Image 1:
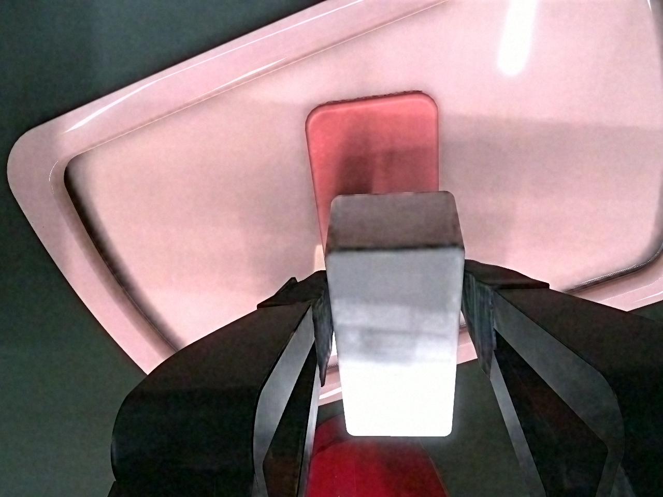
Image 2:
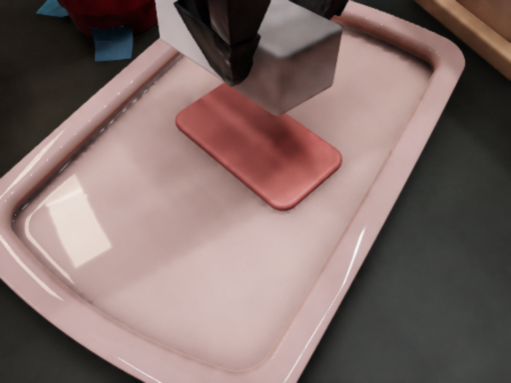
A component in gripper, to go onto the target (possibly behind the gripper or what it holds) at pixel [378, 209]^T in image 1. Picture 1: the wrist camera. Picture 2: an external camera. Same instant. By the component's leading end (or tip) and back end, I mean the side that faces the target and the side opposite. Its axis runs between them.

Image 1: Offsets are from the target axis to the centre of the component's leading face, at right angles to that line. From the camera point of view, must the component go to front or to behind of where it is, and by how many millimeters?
To front, 7 mm
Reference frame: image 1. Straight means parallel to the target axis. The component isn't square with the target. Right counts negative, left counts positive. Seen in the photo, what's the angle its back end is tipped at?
8°
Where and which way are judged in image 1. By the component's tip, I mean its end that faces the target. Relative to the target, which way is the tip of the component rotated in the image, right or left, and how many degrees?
Right, 8 degrees
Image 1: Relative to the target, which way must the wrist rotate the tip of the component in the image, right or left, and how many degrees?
Left, 8 degrees
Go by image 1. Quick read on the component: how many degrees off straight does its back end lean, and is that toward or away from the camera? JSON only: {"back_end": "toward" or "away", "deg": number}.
{"back_end": "away", "deg": 3}
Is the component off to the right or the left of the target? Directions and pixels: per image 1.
It's off to the left.
